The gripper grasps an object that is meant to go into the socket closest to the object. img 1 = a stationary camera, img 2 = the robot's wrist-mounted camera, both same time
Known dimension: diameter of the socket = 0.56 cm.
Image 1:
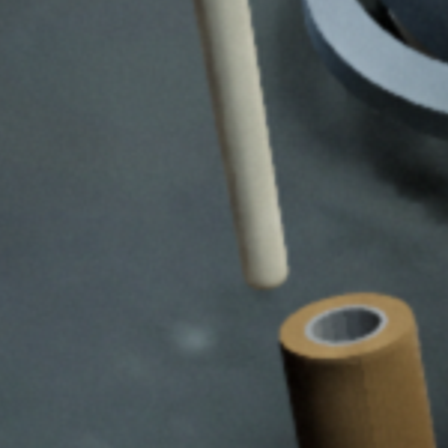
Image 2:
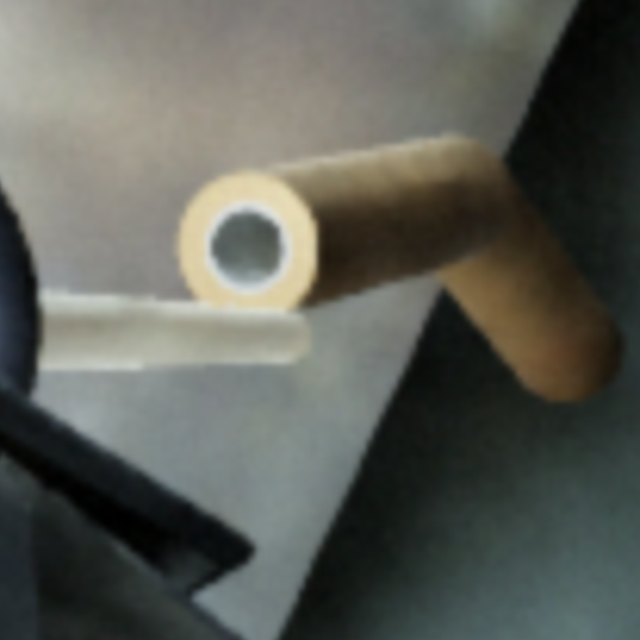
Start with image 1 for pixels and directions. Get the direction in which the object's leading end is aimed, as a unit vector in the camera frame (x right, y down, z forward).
[0.14, 0.89, 0.43]
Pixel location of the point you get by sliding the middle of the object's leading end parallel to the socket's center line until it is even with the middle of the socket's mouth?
(272, 311)
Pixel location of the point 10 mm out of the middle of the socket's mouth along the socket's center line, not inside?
(326, 210)
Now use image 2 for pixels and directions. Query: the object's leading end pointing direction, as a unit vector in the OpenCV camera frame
[0.38, -0.01, 0.93]
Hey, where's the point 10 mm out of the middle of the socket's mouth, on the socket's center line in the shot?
(200, 259)
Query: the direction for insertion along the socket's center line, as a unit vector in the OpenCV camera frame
[0.39, -0.12, 0.91]
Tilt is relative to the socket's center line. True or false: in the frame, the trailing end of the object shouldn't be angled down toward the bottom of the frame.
False
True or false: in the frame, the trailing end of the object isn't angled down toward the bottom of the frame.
True
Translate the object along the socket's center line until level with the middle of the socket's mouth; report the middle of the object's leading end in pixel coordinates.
(303, 332)
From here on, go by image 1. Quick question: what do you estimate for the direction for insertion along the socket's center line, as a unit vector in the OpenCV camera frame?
[0.16, 0.93, 0.34]
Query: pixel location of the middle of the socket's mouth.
(346, 325)
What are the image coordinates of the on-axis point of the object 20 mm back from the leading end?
(230, 62)
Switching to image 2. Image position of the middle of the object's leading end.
(291, 336)
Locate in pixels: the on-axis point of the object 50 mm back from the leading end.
(32, 330)
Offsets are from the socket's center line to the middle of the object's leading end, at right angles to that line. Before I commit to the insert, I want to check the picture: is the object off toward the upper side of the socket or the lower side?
It's off toward the lower side in the picture.
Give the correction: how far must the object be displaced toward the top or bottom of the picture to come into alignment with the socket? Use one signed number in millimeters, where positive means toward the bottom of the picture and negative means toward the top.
-6.9 mm
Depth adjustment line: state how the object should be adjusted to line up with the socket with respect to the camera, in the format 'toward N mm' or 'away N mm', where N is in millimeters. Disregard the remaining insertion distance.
away 2.4 mm
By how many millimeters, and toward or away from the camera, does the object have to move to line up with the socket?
2.4 mm away from the camera.
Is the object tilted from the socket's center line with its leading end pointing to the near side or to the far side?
far side
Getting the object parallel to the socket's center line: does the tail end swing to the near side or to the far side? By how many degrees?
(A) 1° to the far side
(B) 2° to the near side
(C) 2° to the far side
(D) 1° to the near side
C
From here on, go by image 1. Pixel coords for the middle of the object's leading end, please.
(267, 282)
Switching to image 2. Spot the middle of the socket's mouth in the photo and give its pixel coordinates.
(247, 248)
